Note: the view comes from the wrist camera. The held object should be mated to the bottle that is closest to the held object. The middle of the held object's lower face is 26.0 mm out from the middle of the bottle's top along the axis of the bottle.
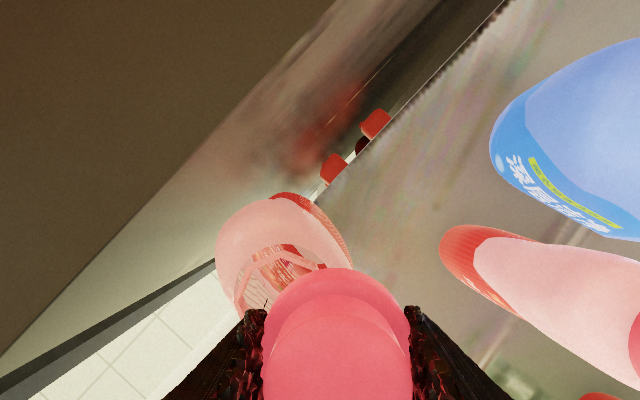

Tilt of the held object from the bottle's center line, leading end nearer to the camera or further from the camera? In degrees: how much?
Further, 1 degree
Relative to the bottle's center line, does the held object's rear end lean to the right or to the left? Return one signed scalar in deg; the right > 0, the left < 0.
-1
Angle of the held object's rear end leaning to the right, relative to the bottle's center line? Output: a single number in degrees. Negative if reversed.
-1
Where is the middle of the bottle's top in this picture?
[281, 301]
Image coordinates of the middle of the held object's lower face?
[335, 340]
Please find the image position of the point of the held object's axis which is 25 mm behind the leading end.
[337, 386]
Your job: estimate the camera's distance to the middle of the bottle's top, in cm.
13.0 cm
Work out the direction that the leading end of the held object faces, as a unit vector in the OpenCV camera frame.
[0.03, 0.01, 1.00]
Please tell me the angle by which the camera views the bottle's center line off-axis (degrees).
16 degrees
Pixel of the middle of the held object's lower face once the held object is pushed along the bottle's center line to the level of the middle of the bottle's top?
[333, 309]
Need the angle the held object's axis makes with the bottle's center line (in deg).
2 degrees
